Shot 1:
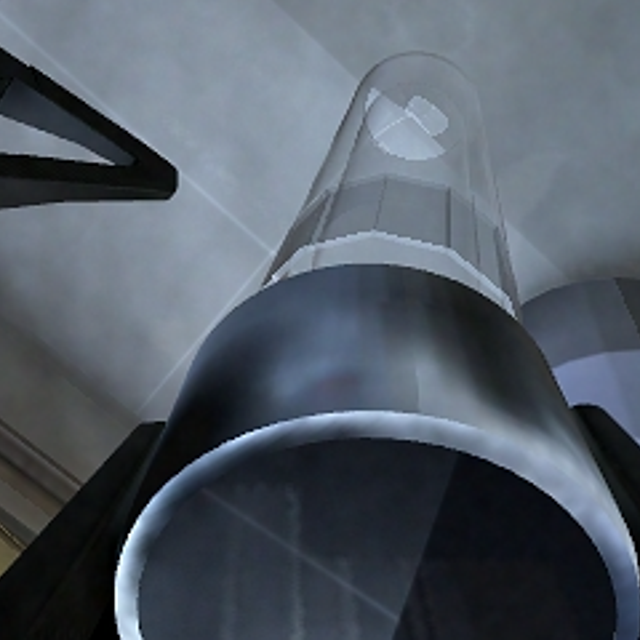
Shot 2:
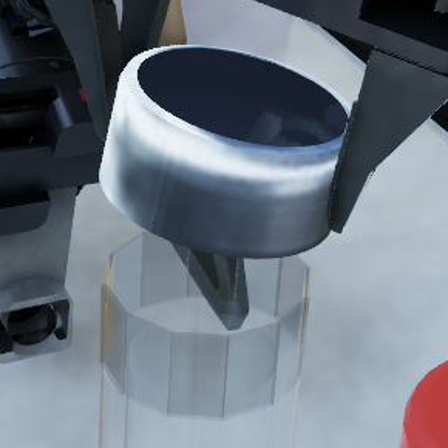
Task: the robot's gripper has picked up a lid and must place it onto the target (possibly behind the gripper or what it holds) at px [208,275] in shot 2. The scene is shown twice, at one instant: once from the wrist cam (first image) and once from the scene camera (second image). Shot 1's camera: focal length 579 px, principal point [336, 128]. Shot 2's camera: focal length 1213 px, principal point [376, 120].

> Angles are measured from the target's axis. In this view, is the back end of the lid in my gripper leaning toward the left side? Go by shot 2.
No
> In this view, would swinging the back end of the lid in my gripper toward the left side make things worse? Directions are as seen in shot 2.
No
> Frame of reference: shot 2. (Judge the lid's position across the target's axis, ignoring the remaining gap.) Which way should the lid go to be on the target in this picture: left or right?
left
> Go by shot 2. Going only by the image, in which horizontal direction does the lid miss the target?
Rightward
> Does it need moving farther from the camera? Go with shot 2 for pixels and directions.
No.
